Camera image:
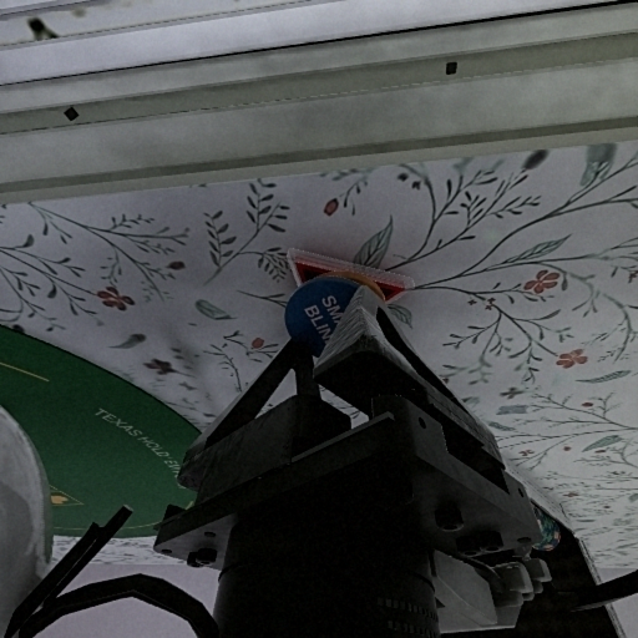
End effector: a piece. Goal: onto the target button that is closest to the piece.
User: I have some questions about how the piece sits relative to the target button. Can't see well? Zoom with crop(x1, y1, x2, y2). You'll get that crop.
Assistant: crop(250, 210, 450, 410)
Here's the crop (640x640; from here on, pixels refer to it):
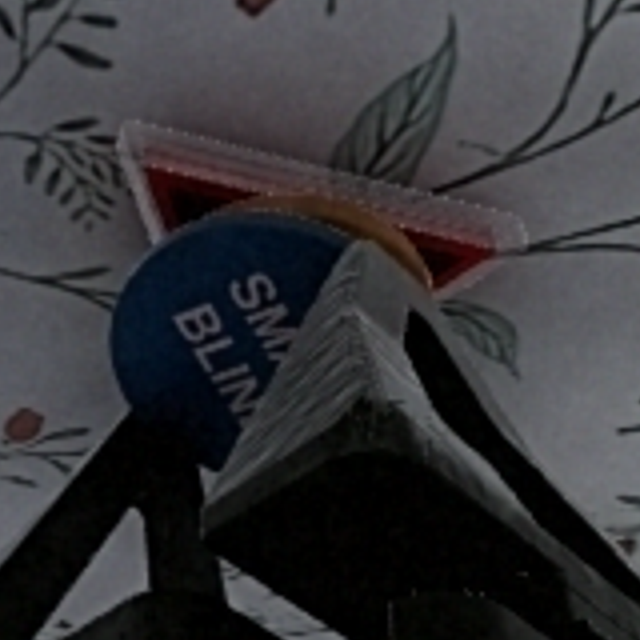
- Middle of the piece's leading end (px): (266, 345)
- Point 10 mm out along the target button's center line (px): (289, 375)
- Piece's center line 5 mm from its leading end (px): (261, 363)
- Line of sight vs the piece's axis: 35°
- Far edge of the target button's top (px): (289, 433)
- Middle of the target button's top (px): (288, 333)
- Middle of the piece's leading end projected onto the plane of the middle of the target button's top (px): (266, 315)
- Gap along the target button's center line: 7 mm
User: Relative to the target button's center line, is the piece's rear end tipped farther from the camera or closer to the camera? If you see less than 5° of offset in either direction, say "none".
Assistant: Closer
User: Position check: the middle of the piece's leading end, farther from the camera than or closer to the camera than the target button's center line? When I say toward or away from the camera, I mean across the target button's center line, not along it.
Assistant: Closer
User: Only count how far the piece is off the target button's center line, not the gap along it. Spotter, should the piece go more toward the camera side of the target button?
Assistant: No
